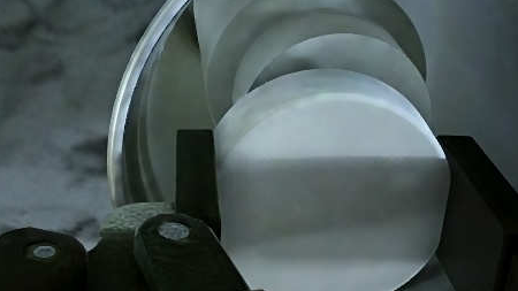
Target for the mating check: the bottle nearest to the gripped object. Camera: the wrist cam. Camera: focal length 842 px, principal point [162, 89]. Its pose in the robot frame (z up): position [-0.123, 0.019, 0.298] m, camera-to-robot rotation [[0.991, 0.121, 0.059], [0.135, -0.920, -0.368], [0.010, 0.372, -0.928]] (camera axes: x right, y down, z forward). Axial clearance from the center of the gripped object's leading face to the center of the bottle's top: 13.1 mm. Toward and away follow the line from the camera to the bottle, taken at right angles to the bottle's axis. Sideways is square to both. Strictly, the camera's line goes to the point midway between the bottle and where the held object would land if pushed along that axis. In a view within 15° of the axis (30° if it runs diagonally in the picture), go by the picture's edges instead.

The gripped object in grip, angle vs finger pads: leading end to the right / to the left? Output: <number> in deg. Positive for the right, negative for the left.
-1
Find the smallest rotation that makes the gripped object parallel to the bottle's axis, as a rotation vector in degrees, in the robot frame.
[0, 0, 0]
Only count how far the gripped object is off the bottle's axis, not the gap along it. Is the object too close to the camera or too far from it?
Too far
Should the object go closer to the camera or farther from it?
Closer
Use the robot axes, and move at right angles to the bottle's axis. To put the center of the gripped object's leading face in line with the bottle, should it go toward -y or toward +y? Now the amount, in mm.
6.4 mm +y
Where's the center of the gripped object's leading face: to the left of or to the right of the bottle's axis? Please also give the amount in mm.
7.7 mm left
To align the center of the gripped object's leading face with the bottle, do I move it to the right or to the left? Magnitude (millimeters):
7.7 mm right
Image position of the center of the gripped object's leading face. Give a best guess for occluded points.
[316, 177]
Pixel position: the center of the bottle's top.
[335, 124]
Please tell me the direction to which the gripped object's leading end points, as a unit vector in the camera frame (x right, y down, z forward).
[0.00, -0.37, 0.93]
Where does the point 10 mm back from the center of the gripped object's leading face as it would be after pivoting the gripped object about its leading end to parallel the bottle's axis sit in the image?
[326, 202]
